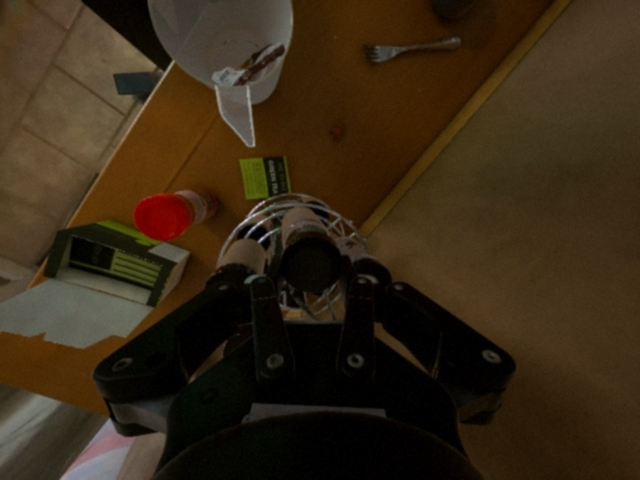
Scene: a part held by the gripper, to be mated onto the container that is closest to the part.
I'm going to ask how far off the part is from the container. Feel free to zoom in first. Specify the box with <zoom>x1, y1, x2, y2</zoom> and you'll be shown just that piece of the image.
<zoom>250, 200, 370, 320</zoom>
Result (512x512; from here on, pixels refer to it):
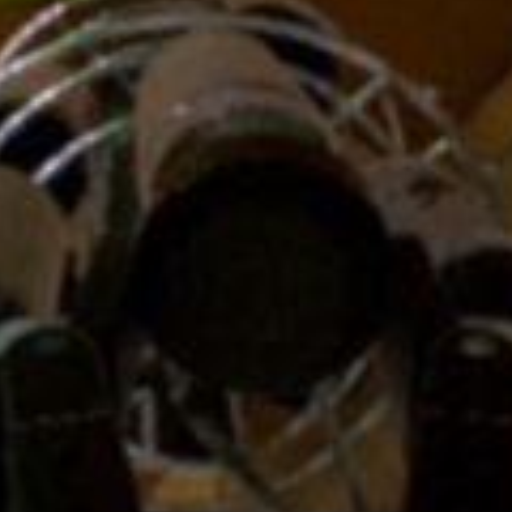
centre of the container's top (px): [243, 182]
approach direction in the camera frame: [-0.16, -0.29, 0.94]
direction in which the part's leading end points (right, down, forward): [-0.04, -0.38, 0.92]
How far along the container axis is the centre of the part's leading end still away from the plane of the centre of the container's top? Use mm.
Unclear at this size: about 19 to 40 mm. A closer look would help.
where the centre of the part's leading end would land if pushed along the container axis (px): [242, 192]
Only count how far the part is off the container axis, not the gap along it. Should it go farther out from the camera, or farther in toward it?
Farther in toward the camera, 1.9 mm.
